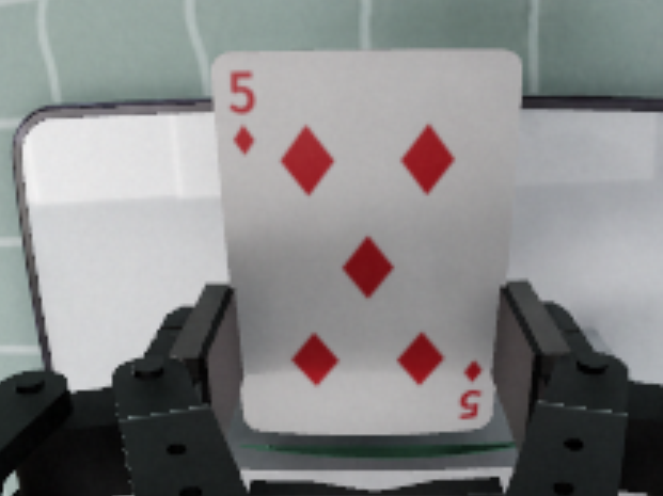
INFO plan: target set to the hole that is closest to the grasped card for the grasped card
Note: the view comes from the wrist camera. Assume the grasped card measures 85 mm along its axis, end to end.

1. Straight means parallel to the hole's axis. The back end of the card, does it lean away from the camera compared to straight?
No
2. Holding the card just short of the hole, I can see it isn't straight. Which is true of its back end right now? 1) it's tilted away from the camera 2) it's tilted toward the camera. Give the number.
2
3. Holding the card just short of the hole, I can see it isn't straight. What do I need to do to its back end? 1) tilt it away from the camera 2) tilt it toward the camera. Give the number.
1
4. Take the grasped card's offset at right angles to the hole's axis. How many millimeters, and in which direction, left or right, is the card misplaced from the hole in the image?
6.5 mm, left
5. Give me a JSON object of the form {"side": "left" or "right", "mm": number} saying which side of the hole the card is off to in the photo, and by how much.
{"side": "left", "mm": 6.5}
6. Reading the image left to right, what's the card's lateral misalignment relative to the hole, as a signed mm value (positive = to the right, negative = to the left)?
-6.5 mm
